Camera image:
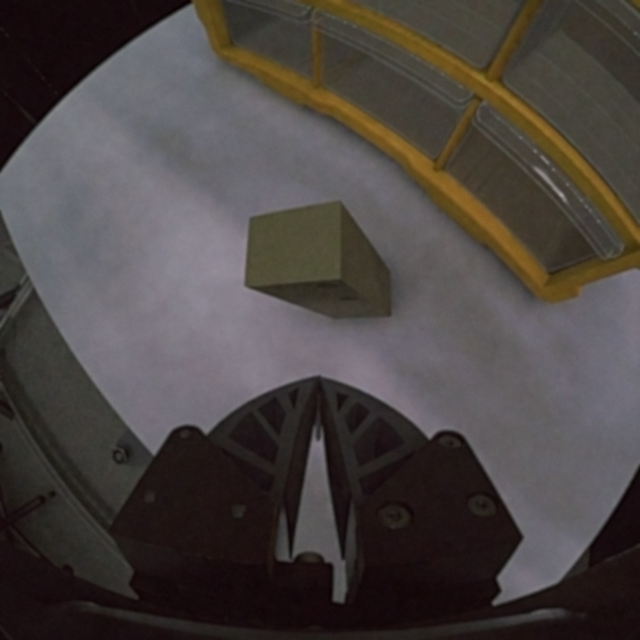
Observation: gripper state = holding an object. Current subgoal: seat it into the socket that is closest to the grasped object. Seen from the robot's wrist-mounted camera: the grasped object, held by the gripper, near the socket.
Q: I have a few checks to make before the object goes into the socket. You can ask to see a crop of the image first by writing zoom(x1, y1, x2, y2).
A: zoom(190, 220, 450, 480)
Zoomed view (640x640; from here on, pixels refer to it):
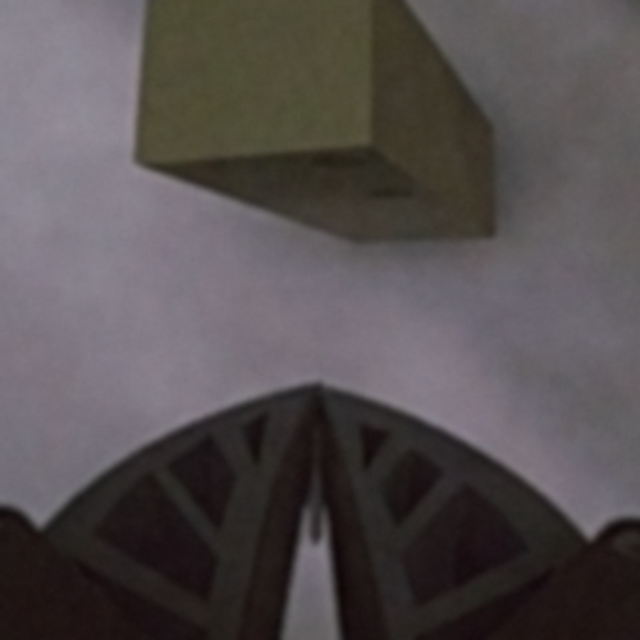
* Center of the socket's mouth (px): (339, 162)
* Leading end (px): (318, 389)
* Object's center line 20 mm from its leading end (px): (315, 516)
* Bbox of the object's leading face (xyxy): [299, 388, 337, 390]
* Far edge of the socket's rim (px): (339, 168)
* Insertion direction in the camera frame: [0.02, -0.99, 0.12]
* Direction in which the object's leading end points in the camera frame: [0.02, -0.99, 0.12]
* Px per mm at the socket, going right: 6.5
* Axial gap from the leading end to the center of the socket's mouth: 35 mm
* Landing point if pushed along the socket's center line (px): (322, 165)
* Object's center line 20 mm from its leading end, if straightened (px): (316, 516)
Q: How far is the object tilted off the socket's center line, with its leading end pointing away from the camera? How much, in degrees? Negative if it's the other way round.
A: 0
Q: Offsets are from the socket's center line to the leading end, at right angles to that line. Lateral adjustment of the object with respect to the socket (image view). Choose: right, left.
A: Right
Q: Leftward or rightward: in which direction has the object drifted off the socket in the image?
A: Leftward
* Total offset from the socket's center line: 3 mm
